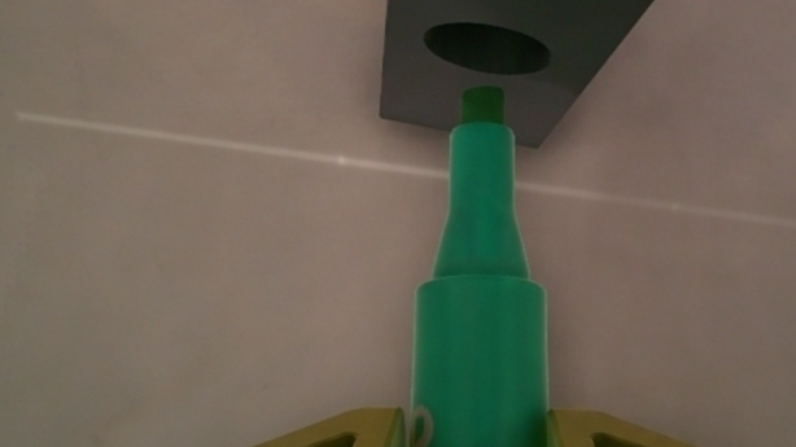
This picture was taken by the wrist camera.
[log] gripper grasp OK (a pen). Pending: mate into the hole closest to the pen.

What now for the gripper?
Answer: Swing the pen's tail end 8° left and 7° to the far side, pivoting on its leading end. Move the pen 3.3 mm to the near side. Then push it straight in.
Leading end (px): [483, 86]
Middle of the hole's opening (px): [487, 50]
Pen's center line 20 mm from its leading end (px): [481, 238]
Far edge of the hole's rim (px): [483, 72]
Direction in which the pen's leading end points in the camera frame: [0.01, -0.90, 0.43]
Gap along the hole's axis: 3.7 mm
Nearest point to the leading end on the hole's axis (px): [482, 77]
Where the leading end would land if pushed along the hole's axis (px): [487, 59]
